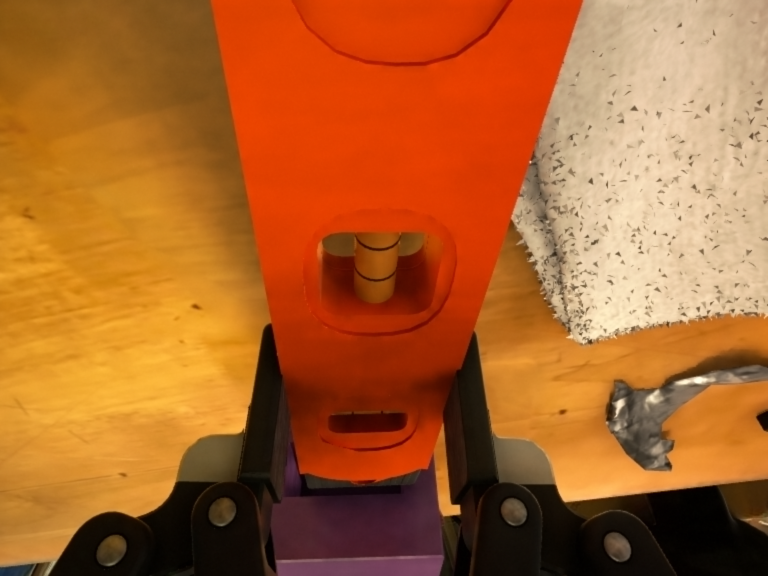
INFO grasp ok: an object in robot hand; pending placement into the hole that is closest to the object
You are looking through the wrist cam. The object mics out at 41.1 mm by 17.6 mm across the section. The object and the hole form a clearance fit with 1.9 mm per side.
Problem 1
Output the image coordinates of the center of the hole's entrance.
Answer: (344, 467)
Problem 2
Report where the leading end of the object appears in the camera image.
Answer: (361, 476)
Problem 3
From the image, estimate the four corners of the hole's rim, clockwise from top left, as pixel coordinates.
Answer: (289, 442), (402, 439), (405, 493), (283, 497)
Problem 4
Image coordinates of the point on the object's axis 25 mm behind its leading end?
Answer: (363, 449)
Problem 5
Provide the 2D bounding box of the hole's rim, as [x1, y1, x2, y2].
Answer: [283, 439, 405, 497]
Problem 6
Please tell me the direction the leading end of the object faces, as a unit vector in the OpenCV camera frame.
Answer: [-0.06, 0.65, 0.76]
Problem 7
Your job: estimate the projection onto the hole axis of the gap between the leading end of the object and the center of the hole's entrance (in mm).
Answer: 1.5
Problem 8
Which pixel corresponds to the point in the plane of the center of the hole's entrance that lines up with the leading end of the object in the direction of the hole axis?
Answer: (361, 477)
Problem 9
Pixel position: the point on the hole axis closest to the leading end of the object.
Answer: (344, 465)
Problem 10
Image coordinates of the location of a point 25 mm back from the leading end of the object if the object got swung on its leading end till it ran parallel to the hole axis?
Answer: (358, 445)
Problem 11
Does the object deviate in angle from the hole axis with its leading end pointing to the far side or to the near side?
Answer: far side
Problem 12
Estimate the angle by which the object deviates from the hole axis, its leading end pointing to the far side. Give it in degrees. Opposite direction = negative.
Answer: 3.4
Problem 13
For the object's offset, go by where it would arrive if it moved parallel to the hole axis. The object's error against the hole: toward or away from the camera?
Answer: Toward
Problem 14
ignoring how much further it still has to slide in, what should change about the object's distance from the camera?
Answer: make it farther
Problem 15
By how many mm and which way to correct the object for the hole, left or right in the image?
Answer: 5.7 mm left
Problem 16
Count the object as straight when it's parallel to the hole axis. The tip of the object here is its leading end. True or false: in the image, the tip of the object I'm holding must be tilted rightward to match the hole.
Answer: True
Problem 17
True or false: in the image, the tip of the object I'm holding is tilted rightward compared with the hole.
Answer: False
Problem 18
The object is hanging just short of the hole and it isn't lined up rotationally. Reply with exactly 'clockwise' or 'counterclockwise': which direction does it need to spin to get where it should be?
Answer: clockwise
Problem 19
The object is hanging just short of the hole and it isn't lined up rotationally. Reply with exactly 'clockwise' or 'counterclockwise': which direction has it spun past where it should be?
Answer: counterclockwise
